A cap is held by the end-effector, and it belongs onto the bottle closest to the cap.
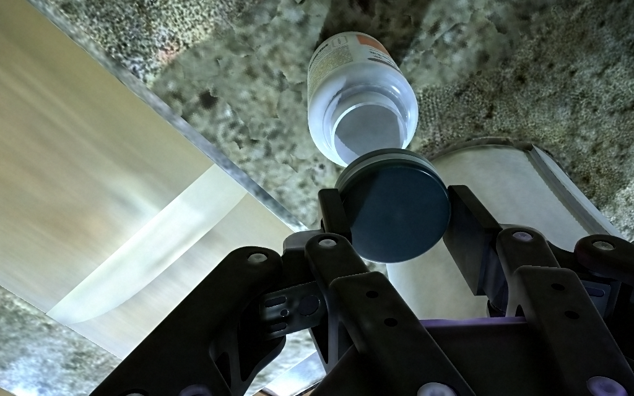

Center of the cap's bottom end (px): (387, 198)
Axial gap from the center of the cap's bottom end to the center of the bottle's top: 34 mm
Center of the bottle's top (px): (369, 138)
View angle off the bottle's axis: 23°
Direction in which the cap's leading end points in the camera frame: [-0.02, -0.48, 0.88]
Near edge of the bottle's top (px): (358, 103)
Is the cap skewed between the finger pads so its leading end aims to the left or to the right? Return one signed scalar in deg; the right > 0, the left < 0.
2
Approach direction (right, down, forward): [-0.02, -0.48, 0.87]
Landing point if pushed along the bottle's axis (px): (375, 159)
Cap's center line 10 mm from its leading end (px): (391, 212)
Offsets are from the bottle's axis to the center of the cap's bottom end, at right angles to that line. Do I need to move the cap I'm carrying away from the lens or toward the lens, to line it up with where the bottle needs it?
I need to move it toward the lens.
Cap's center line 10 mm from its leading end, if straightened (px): (391, 212)
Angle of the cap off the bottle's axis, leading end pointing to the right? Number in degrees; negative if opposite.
0
